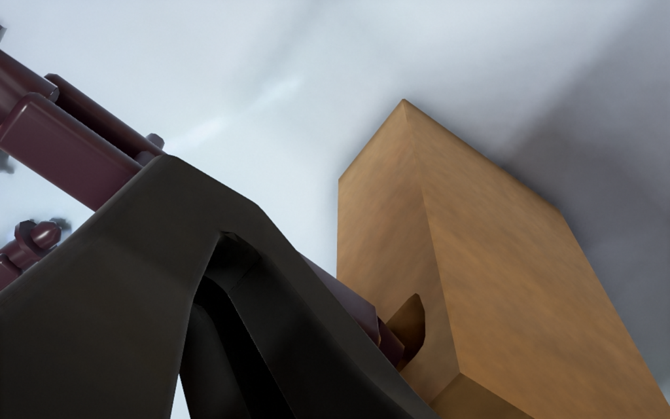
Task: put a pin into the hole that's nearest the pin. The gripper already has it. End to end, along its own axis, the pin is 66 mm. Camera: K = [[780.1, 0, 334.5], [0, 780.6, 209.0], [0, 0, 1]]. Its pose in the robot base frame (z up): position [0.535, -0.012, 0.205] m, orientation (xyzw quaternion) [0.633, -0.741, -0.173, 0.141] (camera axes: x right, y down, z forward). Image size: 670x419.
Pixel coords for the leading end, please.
(389, 360)
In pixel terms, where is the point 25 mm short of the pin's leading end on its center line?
(232, 251)
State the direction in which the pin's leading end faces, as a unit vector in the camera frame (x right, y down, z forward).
[0.76, 0.57, 0.32]
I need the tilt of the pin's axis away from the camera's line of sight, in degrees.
62
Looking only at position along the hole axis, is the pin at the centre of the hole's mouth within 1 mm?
Yes
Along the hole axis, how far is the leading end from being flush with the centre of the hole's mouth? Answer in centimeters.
0.0 cm
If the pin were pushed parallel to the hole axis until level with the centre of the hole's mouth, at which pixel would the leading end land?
(391, 361)
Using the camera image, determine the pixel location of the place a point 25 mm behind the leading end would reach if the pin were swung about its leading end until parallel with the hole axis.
(222, 258)
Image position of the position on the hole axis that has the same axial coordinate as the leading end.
(397, 337)
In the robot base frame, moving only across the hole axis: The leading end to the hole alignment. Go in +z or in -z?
-z
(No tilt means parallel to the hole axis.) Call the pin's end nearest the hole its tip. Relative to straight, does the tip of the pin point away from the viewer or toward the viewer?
away
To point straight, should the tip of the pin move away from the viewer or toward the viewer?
toward
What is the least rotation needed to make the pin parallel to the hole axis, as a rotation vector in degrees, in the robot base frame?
[-2, 2, 5]
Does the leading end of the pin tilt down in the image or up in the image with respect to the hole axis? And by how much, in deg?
3 deg down
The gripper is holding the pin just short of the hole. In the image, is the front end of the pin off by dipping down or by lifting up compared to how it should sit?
down
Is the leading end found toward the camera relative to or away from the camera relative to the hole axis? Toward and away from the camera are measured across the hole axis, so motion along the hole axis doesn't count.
Toward
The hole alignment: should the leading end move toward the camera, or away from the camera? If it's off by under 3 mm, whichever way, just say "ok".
ok
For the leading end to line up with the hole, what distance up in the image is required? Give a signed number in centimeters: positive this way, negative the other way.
0.3
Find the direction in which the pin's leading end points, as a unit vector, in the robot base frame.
[-0.76, -0.64, -0.04]
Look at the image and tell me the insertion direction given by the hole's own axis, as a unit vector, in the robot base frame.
[-0.71, -0.71, 0.00]
